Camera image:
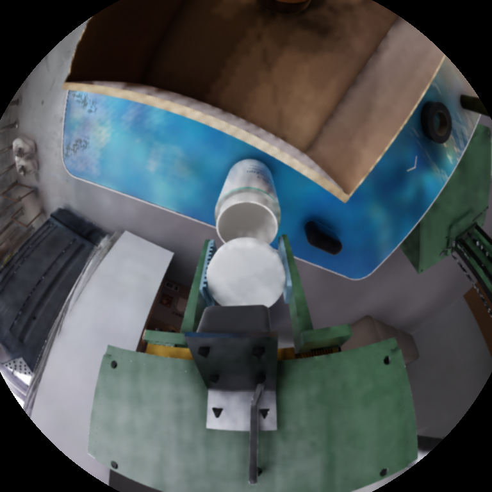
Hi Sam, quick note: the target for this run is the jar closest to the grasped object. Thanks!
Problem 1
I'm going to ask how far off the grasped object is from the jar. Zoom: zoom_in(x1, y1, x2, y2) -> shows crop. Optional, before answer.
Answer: zoom_in(160, 190, 310, 340)
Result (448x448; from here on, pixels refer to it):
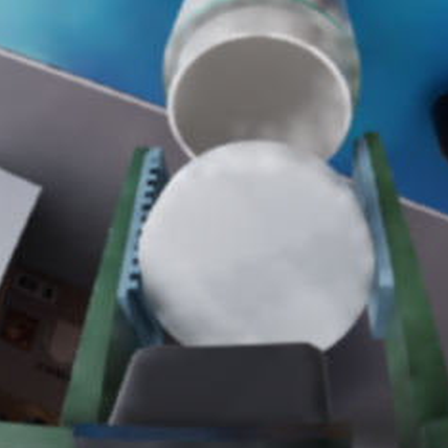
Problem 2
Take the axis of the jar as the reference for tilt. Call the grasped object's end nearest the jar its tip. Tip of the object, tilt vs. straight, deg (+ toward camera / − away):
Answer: -24°
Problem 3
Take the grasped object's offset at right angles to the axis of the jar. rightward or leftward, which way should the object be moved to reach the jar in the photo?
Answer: leftward
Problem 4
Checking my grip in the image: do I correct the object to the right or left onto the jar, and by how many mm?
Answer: Left, 1.5 mm
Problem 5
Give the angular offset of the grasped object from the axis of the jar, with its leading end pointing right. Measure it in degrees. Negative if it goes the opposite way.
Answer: 1
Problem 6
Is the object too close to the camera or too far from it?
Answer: Too far
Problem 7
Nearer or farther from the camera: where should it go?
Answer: nearer
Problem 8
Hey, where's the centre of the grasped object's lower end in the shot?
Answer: (258,244)
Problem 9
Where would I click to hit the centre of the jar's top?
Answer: (259,114)
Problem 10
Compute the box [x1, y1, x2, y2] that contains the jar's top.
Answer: [167, 31, 350, 184]
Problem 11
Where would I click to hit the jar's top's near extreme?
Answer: (263,30)
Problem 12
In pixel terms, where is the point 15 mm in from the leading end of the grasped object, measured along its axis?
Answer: (255,272)
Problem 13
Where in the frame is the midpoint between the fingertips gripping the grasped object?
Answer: (258,174)
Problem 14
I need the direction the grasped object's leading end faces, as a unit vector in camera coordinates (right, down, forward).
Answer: [0.04, -0.26, 0.96]
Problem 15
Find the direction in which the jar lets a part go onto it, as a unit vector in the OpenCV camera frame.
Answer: [0.04, -0.63, 0.77]
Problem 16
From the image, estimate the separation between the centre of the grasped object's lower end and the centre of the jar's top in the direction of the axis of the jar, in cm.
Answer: 1.86 cm
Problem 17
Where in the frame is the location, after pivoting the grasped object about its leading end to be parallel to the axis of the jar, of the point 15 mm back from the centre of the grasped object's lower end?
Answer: (255,295)
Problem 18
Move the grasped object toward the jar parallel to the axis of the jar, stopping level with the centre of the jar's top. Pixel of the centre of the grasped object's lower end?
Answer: (260,191)
